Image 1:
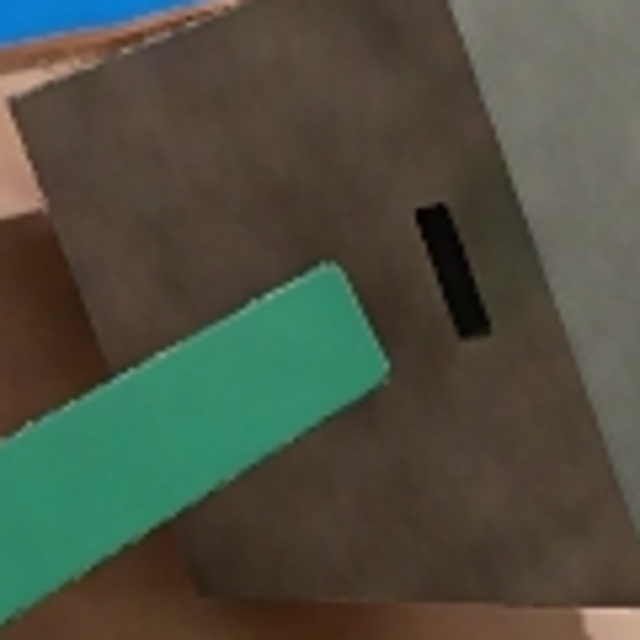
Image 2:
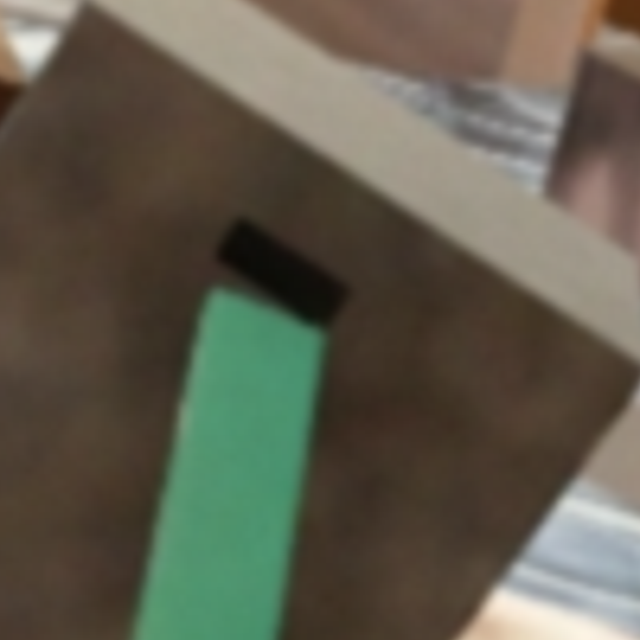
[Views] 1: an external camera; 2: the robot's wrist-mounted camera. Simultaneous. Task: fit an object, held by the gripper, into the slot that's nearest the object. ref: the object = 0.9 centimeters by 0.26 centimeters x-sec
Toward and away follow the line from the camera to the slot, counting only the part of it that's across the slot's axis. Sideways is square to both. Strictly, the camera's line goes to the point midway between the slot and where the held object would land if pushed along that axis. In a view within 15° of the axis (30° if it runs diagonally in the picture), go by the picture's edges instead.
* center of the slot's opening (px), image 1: (453, 272)
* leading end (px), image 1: (363, 317)
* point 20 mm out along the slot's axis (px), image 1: (200, 401)
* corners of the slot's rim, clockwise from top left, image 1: (412, 209), (446, 201), (495, 336), (459, 341)
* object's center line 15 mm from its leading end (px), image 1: (150, 442)
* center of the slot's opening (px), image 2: (282, 273)
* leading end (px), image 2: (264, 320)
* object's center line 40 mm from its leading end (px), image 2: (219, 560)
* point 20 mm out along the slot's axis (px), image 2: (266, 329)
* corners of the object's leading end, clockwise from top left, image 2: (213, 283), (327, 327), (314, 357), (200, 313)
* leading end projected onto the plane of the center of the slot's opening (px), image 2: (269, 303)
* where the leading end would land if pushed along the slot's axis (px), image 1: (433, 281)
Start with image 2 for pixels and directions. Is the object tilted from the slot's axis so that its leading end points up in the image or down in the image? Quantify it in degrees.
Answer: up, 11 degrees
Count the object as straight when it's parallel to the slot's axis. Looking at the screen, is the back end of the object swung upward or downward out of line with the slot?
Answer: downward
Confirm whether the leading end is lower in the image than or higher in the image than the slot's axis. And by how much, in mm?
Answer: lower, 2.3 mm
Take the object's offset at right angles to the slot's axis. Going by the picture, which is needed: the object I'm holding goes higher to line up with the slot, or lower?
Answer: higher
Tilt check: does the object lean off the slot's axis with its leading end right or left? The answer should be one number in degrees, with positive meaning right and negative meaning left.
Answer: 0
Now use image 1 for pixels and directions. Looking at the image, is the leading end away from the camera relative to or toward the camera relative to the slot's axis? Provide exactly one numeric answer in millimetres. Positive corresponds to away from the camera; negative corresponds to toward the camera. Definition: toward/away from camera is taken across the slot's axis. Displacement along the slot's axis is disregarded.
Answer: 2.5
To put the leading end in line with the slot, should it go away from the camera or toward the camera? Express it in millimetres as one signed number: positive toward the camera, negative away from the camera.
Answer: 2.5
